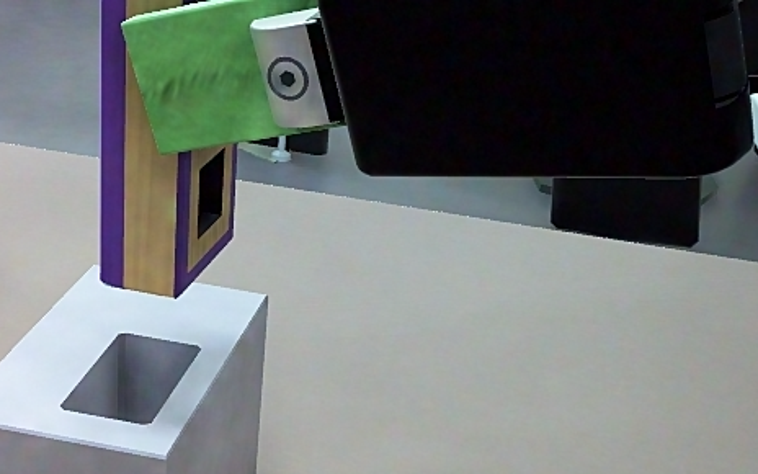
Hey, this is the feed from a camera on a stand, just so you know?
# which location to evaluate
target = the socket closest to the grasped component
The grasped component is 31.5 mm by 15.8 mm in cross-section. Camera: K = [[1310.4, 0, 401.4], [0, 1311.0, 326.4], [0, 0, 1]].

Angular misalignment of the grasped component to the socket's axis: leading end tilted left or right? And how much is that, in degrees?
0°
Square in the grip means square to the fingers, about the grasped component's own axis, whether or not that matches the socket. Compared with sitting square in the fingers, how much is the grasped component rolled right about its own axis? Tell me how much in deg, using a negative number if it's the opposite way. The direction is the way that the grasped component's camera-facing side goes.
1
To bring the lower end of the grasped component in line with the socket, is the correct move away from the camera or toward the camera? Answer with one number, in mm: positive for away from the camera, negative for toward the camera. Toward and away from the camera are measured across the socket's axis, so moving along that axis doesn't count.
3
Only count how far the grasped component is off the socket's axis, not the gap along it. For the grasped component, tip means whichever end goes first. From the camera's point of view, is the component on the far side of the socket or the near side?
The near side
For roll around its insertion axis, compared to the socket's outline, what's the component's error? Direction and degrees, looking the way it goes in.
Clockwise 3°
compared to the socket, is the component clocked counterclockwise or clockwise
clockwise
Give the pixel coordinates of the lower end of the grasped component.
(169, 262)
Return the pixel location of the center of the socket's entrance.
(134, 376)
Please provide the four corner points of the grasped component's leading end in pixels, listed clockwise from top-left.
(97, 286), (160, 227), (234, 240), (178, 302)
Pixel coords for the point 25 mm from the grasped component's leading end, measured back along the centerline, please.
(172, 139)
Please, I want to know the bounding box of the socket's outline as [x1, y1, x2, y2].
[57, 331, 203, 425]
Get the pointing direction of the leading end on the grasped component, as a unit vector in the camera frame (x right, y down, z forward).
[-0.10, 0.89, 0.44]
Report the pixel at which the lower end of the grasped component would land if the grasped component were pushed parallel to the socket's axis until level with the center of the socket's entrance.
(165, 384)
